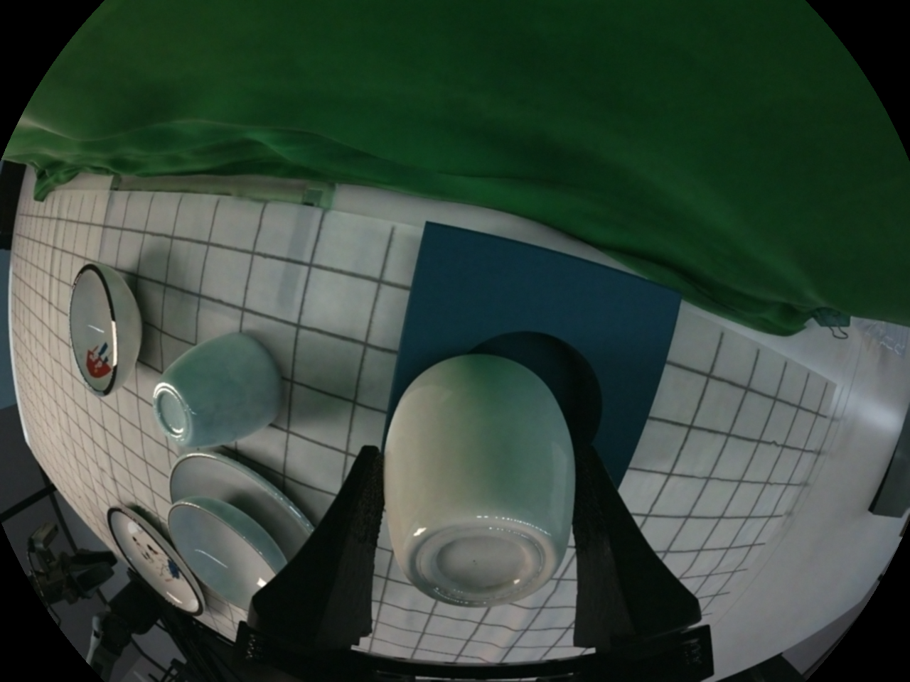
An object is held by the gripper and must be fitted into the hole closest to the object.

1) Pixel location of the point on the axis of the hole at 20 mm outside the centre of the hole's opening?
(528, 434)

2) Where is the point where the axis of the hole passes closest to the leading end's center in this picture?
(522, 418)

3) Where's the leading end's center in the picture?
(476, 435)

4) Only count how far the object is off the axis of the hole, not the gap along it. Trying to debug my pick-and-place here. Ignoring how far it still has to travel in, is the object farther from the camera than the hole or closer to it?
Farther

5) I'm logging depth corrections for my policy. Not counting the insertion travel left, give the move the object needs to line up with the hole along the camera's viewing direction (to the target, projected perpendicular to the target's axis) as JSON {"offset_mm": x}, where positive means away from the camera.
{"offset_mm": -3.5}

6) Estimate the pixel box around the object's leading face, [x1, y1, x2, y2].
[394, 353, 559, 499]

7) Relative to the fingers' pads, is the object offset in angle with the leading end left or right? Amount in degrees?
0.8° left

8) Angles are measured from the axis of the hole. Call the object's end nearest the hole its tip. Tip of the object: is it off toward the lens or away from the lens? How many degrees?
Toward the lens, 4.1°

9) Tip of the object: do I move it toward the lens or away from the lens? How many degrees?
Away from the lens, 4.1°

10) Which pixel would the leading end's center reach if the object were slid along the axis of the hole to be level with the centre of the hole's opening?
(476, 432)

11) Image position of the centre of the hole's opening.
(521, 416)
